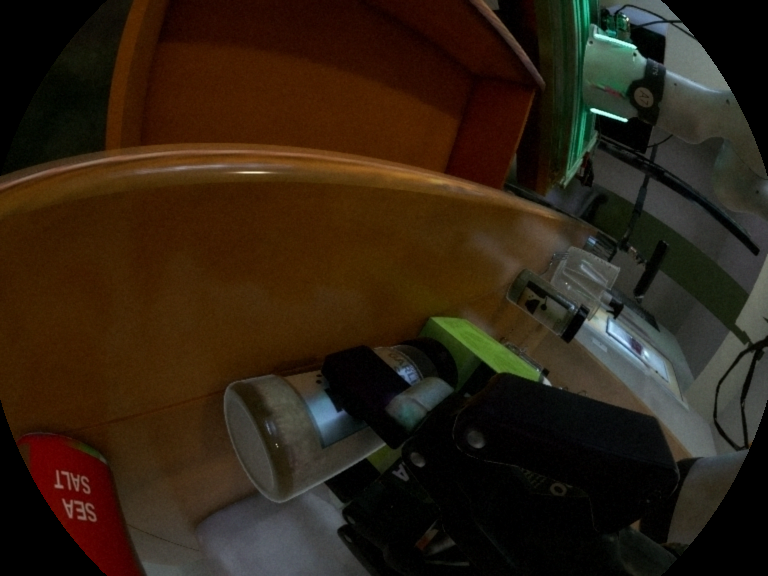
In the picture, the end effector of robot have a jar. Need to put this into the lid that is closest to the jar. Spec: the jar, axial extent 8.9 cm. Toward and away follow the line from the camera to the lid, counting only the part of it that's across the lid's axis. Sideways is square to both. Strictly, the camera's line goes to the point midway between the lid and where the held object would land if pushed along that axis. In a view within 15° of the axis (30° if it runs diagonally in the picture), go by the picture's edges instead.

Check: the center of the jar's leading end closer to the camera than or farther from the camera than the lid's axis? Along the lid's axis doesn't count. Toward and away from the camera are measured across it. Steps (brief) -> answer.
Leading end at [407, 381], lid at [415, 376]
Gap along the axis ≈ 16.6 mm
Pushed straight in, it lands at [425, 371]
Its miss has a component of 11.5 px closer to the camera
Scale that way ≈ 1.27 px/mm
Offset = 11.5 / 1.27 = 9.1 mm
Answer: closer
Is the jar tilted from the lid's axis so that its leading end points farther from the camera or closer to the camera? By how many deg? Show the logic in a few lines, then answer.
Leading end at [407, 381]
50 mm back along its center line: [335, 413]
If it were straight, that would be at [328, 415]
The difference has a component of 5.9 px closer to the camera
At about 1.13 px/mm, that's 5.9 / 1.13 = 5.2 mm
Its tail end leans asin(5.2 / 50) = 6° that way, so its leading end points farther from the camera
Answer: farther, 6°
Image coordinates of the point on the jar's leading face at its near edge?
[435, 367]
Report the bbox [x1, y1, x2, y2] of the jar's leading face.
[378, 345, 440, 415]
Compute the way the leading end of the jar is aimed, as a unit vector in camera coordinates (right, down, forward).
[0.63, -0.02, 0.77]
